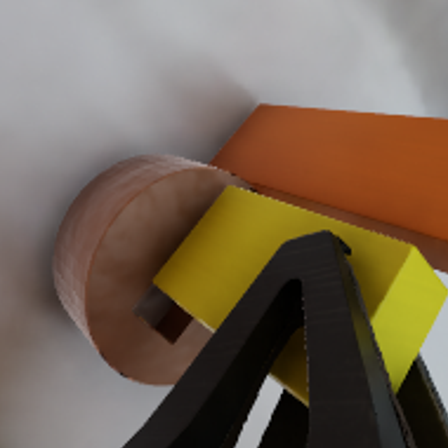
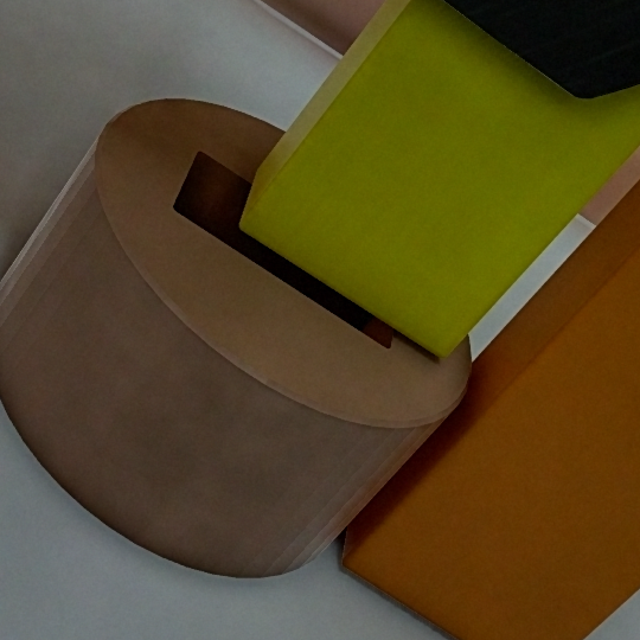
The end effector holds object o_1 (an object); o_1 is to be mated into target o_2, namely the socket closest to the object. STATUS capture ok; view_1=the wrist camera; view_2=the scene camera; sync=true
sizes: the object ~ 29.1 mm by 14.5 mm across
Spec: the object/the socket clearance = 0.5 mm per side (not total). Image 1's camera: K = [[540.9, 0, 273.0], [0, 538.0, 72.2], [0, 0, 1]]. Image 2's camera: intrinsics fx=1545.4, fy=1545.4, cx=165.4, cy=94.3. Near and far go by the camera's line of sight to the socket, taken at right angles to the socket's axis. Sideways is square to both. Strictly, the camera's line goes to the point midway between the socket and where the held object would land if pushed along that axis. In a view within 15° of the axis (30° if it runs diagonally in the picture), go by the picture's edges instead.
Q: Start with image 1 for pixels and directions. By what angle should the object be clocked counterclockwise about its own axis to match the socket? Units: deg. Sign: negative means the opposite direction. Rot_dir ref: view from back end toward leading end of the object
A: -1
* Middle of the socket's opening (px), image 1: (194, 274)
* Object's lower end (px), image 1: (209, 247)
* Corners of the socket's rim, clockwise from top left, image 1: (214, 207), (249, 244), (172, 345), (130, 310)
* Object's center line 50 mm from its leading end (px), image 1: (351, 323)
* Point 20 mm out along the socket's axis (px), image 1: (237, 302)
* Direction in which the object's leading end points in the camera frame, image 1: [-0.59, -0.01, 0.81]
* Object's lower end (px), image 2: (346, 264)
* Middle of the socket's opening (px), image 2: (291, 246)
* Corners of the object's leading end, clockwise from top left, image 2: (255, 170), (449, 296), (443, 363), (235, 229)
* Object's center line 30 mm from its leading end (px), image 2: (497, 82)
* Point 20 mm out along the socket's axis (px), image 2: (386, 125)
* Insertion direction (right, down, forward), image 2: [-0.50, 0.73, 0.46]
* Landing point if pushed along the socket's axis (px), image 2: (342, 269)
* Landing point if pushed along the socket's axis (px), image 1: (207, 246)
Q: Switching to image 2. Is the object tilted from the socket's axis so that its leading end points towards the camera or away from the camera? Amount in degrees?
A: Away, 1°
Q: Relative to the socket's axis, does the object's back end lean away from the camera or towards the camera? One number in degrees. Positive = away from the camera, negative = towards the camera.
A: -1
